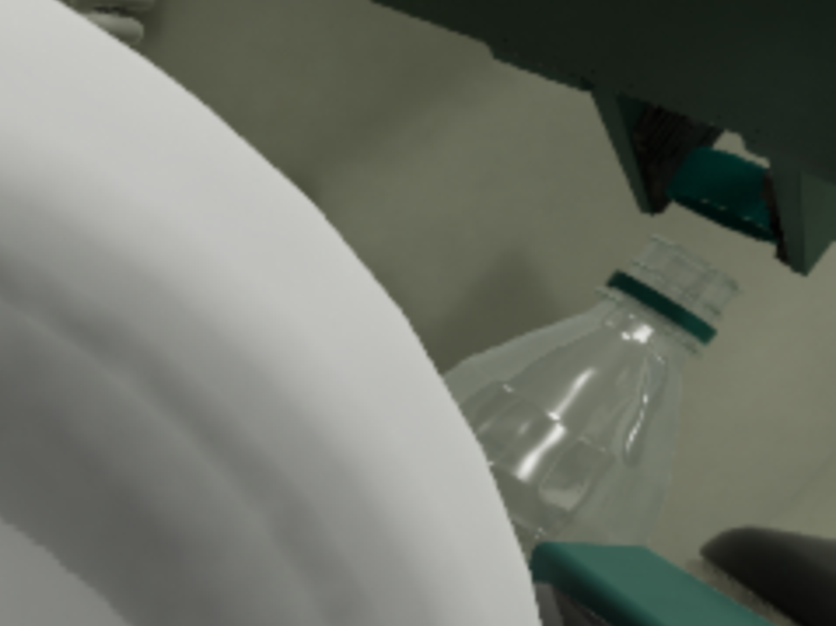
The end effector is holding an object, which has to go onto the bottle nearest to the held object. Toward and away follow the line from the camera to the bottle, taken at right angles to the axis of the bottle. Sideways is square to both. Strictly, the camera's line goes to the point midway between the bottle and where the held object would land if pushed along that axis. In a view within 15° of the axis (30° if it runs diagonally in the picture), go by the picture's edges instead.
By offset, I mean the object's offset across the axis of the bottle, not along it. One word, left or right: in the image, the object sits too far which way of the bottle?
left

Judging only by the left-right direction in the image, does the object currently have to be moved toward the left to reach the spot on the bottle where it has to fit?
No

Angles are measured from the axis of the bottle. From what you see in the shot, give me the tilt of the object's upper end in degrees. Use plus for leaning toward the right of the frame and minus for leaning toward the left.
-7°

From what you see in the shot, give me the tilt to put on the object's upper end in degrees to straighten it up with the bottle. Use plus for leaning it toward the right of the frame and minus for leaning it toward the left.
7°

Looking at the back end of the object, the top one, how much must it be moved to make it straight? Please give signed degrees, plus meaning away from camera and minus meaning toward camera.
-2°

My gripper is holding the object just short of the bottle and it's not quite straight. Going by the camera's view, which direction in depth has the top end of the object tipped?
Away from the camera

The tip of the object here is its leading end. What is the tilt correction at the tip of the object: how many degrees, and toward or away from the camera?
2° away from the camera
